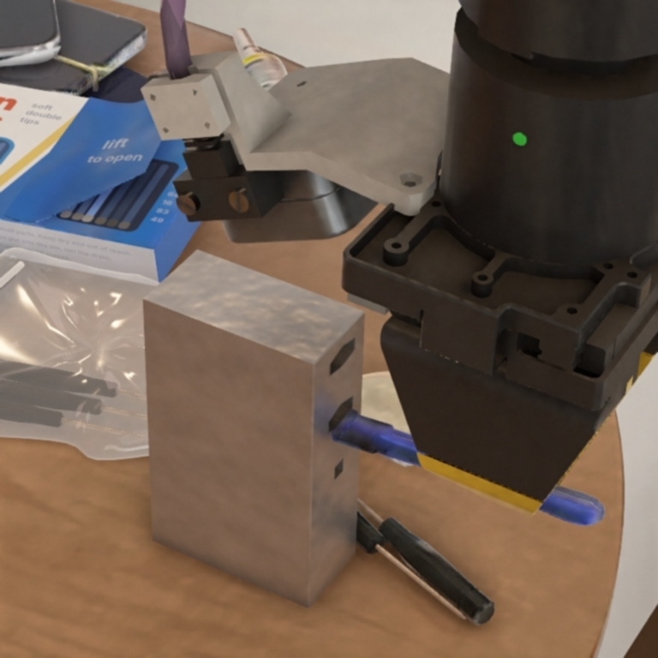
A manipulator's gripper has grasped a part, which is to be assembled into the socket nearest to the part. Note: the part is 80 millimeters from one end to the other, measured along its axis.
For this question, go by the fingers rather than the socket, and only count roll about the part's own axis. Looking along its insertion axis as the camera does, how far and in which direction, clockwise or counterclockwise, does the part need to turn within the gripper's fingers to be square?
It needs to turn 7.2° clockwise in the fingers.

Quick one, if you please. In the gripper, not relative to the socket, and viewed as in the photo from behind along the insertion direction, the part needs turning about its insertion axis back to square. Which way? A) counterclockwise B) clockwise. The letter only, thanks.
B

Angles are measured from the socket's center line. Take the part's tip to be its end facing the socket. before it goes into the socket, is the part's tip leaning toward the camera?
no

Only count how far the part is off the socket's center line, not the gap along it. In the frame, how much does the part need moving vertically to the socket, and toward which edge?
3 mm, toward the top edge

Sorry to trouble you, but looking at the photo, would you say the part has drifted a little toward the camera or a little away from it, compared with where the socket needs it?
away

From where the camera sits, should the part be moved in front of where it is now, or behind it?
in front

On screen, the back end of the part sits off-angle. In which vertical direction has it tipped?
Up

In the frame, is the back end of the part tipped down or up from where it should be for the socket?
up

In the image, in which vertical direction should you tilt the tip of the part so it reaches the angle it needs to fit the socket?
Up
